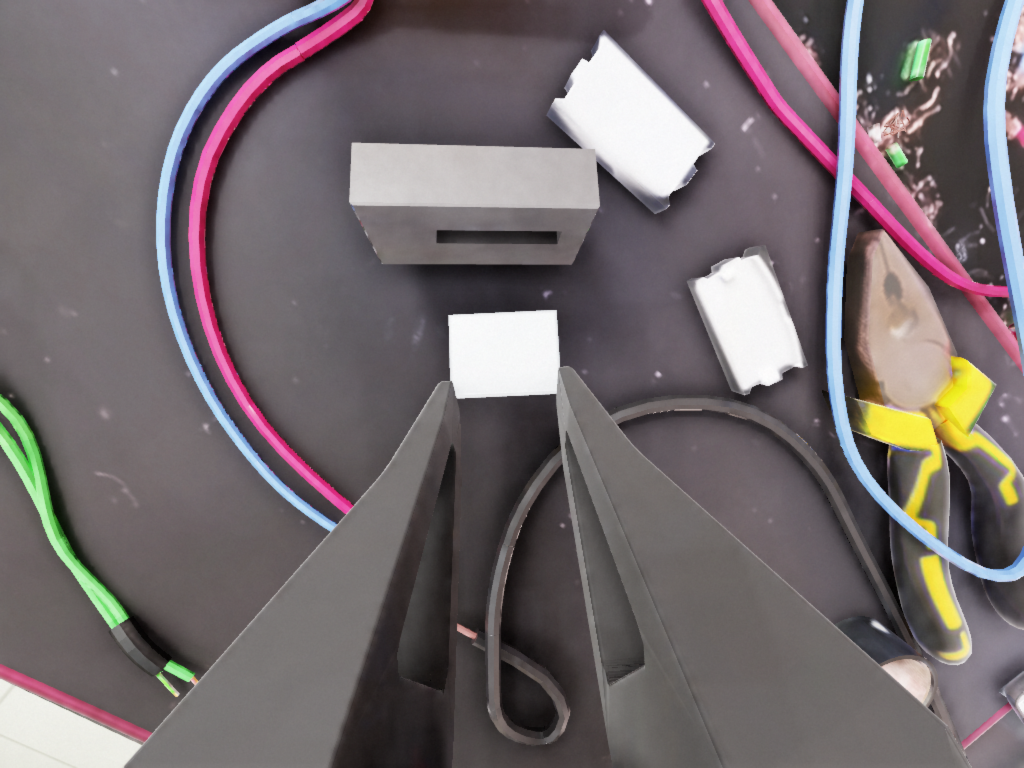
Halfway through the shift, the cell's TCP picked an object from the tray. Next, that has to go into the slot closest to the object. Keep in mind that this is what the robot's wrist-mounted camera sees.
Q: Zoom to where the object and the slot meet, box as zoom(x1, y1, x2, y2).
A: zoom(390, 180, 620, 410)
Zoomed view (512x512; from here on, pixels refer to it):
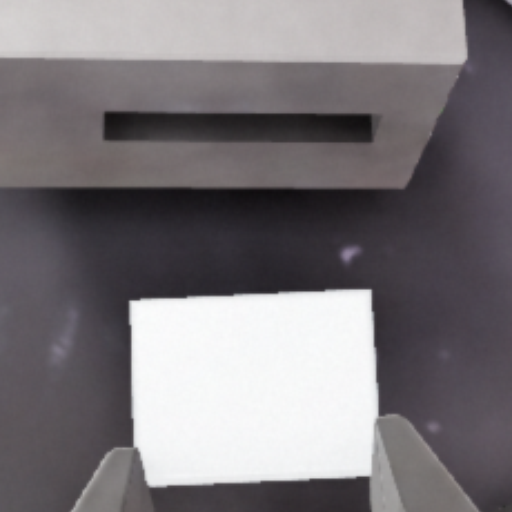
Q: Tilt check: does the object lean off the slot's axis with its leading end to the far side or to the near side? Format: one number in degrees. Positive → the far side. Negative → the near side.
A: -2
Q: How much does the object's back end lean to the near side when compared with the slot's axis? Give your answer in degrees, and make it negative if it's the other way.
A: -2
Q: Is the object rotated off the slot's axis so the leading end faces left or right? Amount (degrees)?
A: left, 1 degree
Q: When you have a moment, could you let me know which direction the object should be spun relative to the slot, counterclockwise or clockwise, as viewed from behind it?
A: Clockwise
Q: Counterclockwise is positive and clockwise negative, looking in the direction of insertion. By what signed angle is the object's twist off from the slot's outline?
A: +5°
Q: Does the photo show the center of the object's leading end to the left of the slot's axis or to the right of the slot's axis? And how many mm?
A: right, 1 mm
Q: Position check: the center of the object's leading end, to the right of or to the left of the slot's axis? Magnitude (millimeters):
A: right, 1 mm
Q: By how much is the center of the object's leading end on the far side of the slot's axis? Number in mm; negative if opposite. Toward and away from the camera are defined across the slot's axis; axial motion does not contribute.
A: +7
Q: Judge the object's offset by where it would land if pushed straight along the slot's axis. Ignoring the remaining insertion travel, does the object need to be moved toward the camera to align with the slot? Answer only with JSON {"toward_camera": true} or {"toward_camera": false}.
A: {"toward_camera": true}
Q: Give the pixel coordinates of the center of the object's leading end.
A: (250, 298)
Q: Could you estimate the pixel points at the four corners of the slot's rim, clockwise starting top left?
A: (97, 111), (382, 114), (372, 142), (103, 141)
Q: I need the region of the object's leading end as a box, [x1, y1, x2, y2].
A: [130, 289, 370, 307]
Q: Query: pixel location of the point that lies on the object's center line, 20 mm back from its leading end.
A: (258, 469)
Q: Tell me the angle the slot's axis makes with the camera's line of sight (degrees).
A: 60 degrees
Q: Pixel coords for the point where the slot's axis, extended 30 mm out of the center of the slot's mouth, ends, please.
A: (249, 388)
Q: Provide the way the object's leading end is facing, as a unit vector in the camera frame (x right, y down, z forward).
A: [-0.05, -0.99, 0.14]
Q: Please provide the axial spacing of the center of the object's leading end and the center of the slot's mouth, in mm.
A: 18 mm
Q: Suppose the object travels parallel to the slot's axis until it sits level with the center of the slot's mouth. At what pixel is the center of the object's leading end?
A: (246, 158)
